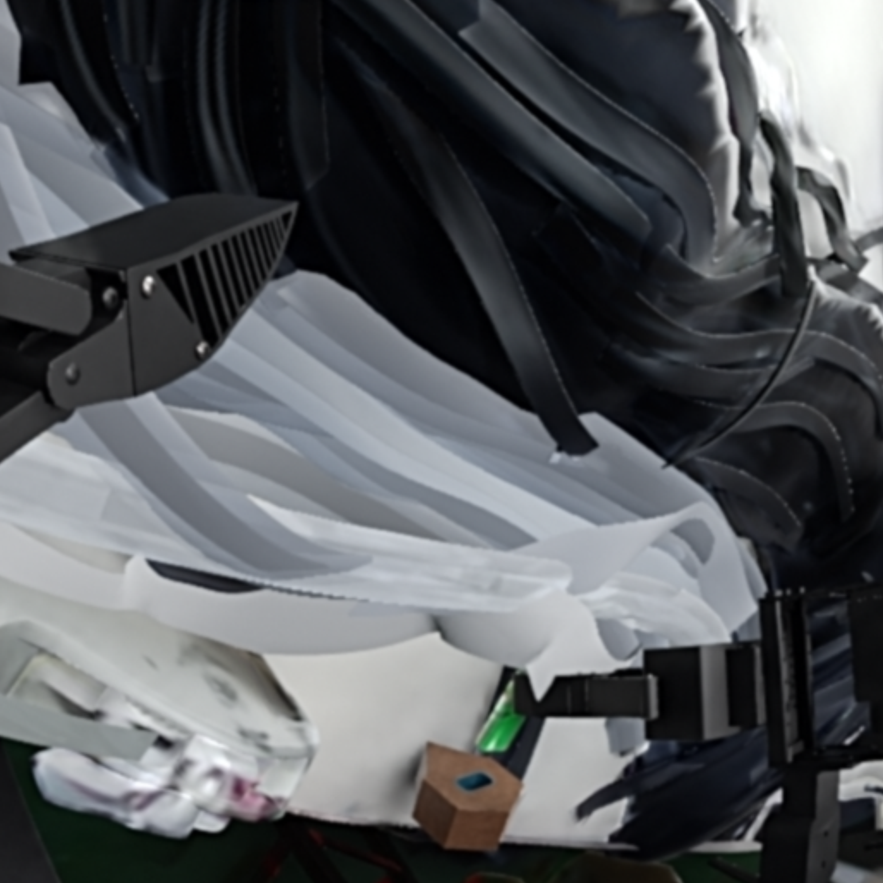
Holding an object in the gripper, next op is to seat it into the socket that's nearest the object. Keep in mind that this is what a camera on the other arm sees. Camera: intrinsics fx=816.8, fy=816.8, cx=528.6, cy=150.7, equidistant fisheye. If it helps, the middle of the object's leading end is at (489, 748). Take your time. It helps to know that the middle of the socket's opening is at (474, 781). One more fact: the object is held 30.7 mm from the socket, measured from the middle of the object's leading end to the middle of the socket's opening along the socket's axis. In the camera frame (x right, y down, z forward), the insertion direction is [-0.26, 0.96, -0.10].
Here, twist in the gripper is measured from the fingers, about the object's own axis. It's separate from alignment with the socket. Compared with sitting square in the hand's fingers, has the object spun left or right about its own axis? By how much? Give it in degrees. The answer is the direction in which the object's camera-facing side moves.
left, 7°

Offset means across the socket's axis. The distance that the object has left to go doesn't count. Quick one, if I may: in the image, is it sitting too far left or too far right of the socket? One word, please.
right

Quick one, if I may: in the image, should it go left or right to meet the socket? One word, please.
left

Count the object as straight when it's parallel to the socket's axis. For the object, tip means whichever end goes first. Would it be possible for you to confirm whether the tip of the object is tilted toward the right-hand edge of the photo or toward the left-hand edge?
It is tilted toward the left-hand edge.

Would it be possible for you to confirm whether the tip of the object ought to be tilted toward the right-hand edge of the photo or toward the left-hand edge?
It ought to be tilted toward the right-hand edge.

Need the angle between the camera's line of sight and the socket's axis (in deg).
52°

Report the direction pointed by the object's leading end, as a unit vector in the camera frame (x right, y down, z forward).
[-0.44, 0.88, -0.17]

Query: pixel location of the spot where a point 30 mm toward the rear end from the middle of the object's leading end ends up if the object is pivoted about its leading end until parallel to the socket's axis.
(500, 715)

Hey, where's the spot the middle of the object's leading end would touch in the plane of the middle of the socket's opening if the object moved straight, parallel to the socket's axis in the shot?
(478, 780)
